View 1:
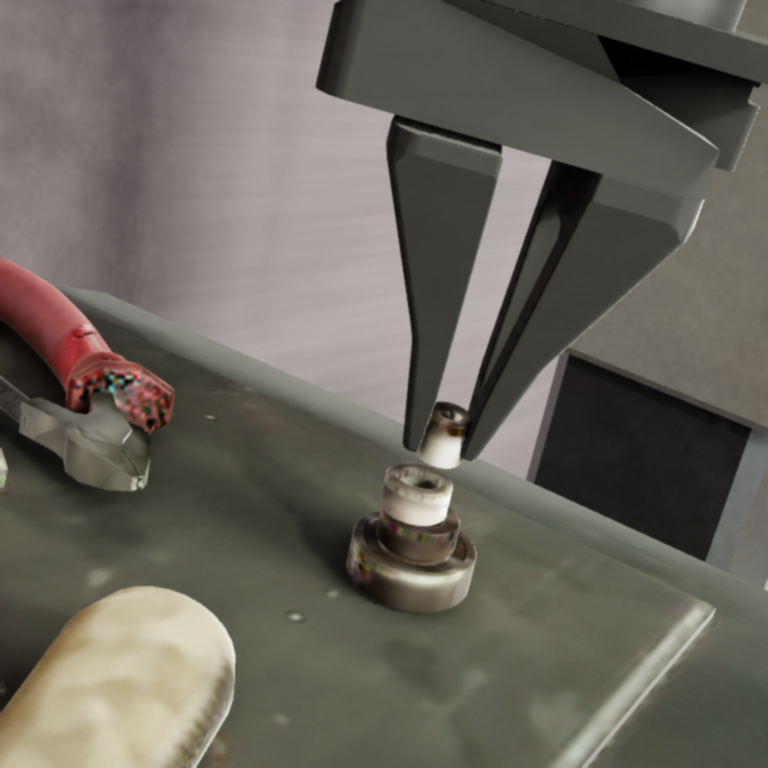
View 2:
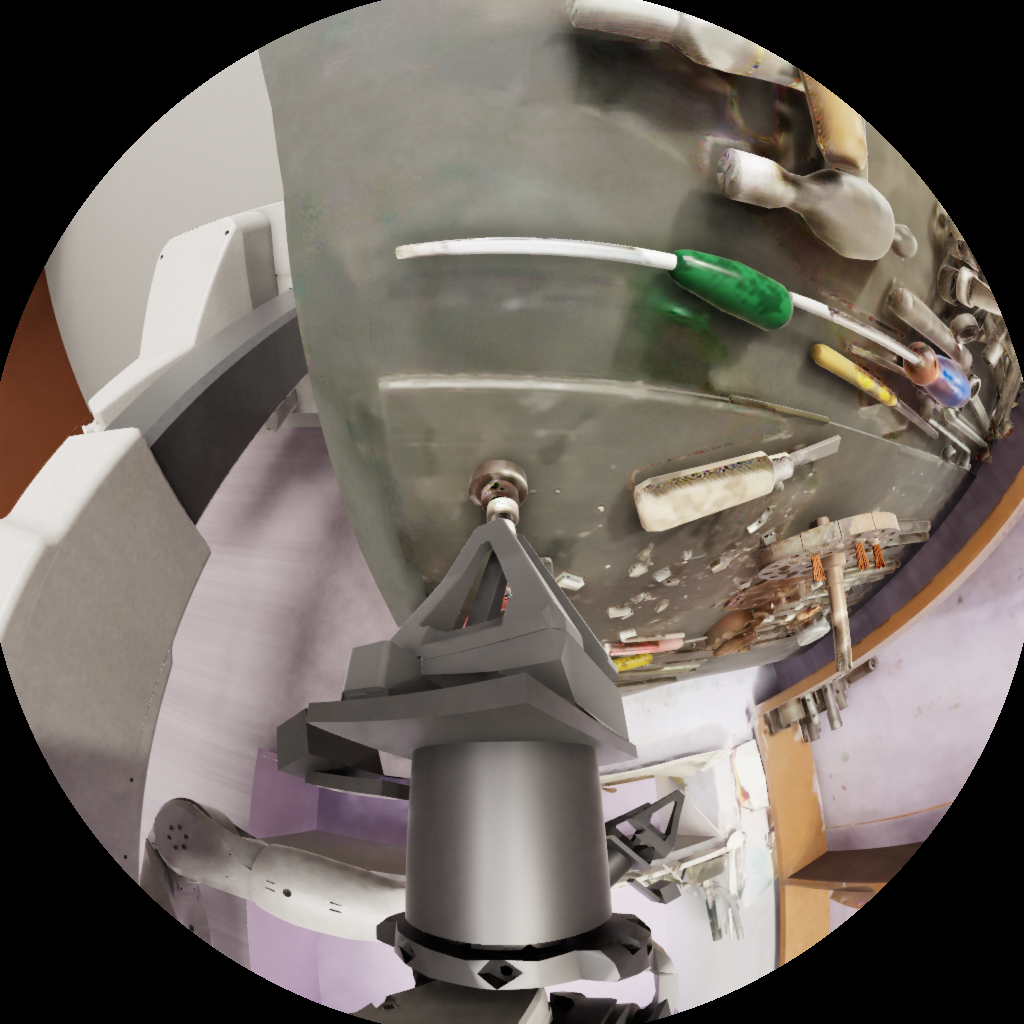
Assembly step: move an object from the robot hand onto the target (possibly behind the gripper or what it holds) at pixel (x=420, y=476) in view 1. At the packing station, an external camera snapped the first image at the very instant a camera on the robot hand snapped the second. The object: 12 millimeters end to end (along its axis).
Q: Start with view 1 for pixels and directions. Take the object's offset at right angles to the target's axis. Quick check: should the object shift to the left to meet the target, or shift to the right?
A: It should shift to the left.
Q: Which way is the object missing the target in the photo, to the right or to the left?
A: It's missing it to the right.
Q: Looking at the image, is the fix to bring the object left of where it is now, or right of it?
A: The fix is to bring it left.
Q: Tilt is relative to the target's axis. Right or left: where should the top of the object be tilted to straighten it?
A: left
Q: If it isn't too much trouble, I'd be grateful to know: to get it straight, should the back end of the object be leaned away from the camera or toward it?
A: Away
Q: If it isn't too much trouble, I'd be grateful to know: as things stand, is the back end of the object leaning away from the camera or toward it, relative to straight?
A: Toward
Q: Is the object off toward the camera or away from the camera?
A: toward the camera
